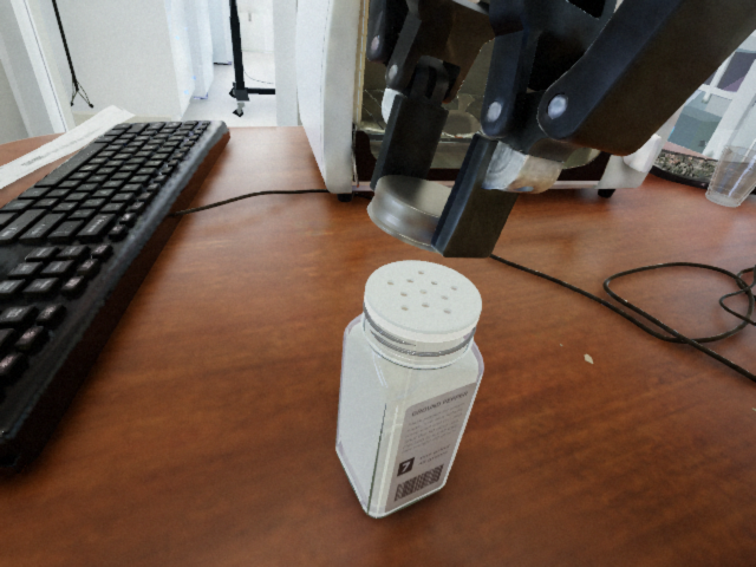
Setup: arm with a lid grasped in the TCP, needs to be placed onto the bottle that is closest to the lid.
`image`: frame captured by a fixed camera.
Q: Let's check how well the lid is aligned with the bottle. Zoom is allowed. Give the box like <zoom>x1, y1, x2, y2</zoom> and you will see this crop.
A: <zoom>320, 150, 550, 380</zoom>
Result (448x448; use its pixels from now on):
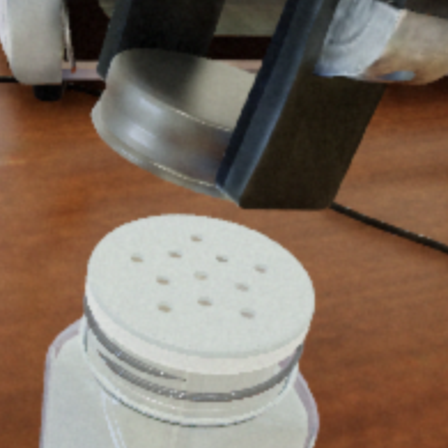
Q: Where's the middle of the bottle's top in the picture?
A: (201, 275)
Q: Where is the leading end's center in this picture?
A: (202, 149)
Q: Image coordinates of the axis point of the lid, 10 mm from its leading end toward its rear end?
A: (220, 100)
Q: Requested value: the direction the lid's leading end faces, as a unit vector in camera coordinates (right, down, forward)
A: [-0.28, 0.84, 0.47]
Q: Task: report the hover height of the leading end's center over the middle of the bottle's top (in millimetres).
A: 10.7
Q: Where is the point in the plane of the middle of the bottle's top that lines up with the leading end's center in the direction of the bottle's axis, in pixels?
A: (194, 196)
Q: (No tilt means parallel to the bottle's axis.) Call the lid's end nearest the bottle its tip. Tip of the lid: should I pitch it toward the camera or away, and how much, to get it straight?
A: Away, 8°
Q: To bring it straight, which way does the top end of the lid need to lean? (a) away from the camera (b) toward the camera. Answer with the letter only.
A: b
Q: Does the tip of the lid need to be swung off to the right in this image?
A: Yes.
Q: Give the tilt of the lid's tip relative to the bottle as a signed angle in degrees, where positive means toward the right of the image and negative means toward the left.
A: -9°
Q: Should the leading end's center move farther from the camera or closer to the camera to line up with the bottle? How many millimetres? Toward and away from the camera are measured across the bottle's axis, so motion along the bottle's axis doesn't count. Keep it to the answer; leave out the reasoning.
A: 26.0 mm closer
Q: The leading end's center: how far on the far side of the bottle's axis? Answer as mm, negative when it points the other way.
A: +26.0
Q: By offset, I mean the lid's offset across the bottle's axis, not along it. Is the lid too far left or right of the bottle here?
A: left
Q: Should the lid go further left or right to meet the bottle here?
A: right
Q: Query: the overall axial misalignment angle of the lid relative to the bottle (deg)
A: 12
